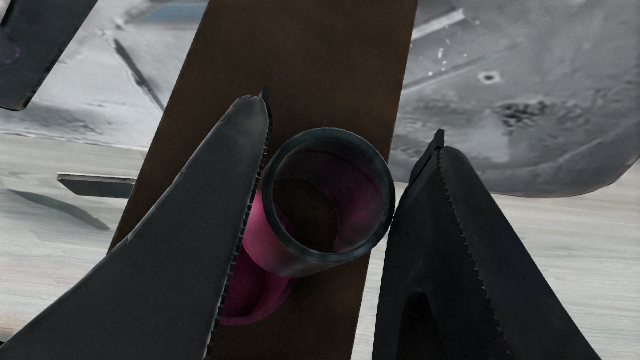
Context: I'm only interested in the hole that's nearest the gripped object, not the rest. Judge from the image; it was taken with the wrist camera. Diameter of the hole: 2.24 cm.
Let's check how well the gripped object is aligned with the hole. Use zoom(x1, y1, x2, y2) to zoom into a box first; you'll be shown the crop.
zoom(90, 20, 430, 360)
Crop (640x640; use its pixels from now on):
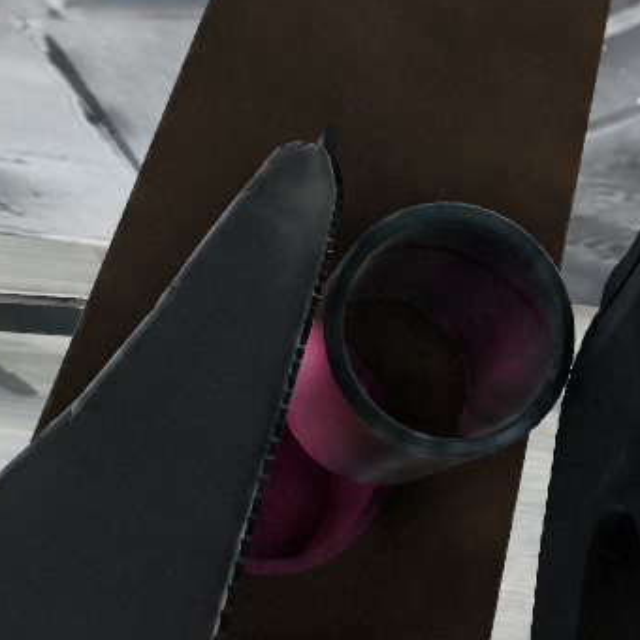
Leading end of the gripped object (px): (380, 382)
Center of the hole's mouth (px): (268, 436)
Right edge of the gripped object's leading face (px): (478, 392)
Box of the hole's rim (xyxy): [144, 321, 381, 559]
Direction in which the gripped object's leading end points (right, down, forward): [-0.27, 0.24, 0.93]
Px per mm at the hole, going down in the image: 10.6
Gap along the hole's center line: 4.7 mm
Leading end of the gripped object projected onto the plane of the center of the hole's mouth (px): (363, 396)
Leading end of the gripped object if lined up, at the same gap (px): (282, 423)
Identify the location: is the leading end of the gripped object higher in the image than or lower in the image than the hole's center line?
Higher
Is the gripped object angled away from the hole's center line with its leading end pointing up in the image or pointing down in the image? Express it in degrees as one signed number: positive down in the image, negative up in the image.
-8
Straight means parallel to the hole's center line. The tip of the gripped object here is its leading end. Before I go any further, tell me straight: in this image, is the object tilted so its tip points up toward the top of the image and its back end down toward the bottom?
Yes
